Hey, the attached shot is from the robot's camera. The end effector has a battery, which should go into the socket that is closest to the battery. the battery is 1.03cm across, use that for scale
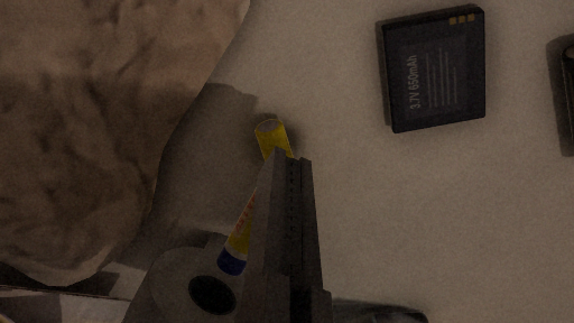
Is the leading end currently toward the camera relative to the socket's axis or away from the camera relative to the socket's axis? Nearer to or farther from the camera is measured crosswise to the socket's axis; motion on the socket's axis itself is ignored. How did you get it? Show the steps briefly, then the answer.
Leading end at (227,270), socket at (212,294)
Gap along the axis ≈ 10.9 mm
Pushed straight in, it lands at (213,291)
Its miss has a component of 3.6 px away from the camera
Scale that way ≈ 1.86 px/mm
Offset = 3.6 / 1.86 = 1.9 mm
Answer: away
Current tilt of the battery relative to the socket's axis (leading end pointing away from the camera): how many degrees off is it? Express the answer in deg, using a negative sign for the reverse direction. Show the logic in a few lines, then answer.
Leading end at (227,270)
10 mm back along its center line: (239,247)
If it were straight, that would be at (239,249)
The difference has a component of 1.6 px away from the camera
At about 1.72 px/mm, that's 1.6 / 1.72 = 0.9 mm
Its tail end leans asin(0.9 / 10) = 5° that way, so its leading end points toward the camera
Answer: -5
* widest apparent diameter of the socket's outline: 46 px
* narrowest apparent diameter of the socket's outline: 30 px
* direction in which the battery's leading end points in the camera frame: [-0.46, 0.81, 0.36]
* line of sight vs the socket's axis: 50°
